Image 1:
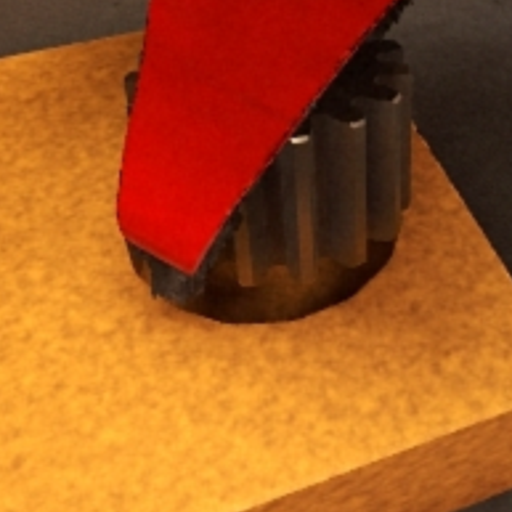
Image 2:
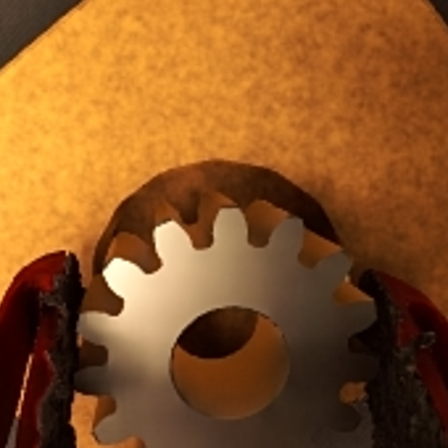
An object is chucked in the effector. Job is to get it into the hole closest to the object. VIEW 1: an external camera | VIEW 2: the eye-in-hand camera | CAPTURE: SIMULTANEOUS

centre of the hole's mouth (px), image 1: [265, 213]
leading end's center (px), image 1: [280, 202]
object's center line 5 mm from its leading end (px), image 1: [278, 177]
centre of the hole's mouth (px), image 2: [219, 290]
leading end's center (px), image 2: [212, 315]
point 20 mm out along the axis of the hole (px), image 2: [210, 330]
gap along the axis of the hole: 4.3 mm
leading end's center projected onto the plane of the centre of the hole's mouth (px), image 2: [214, 307]
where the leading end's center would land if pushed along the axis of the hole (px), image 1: [281, 220]
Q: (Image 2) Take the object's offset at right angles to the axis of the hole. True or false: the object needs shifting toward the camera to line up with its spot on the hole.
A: True
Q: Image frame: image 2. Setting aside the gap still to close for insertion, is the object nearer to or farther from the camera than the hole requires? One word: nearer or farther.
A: farther
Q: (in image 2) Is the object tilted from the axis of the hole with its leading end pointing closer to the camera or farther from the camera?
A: farther
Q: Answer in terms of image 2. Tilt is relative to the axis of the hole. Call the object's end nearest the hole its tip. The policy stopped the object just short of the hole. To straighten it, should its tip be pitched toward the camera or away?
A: Its tip should be pitched toward the camera.
